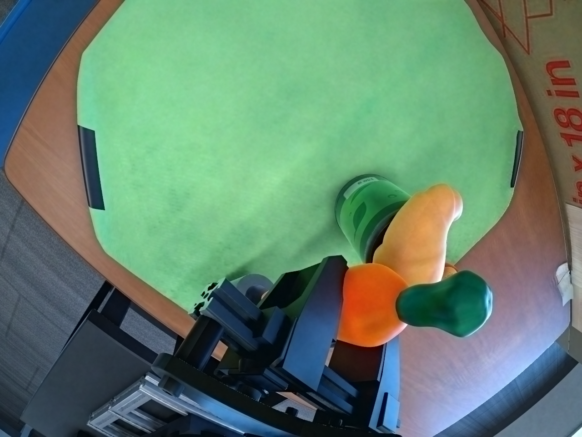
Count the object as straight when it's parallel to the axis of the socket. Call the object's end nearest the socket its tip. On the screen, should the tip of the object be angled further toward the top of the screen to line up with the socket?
No
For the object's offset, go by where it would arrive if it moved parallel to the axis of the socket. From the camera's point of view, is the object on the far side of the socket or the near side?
The far side
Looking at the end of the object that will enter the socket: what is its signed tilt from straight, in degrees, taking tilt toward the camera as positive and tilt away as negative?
-10°
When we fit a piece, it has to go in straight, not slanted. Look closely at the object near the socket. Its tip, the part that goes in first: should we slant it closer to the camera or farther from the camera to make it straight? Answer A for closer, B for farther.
A
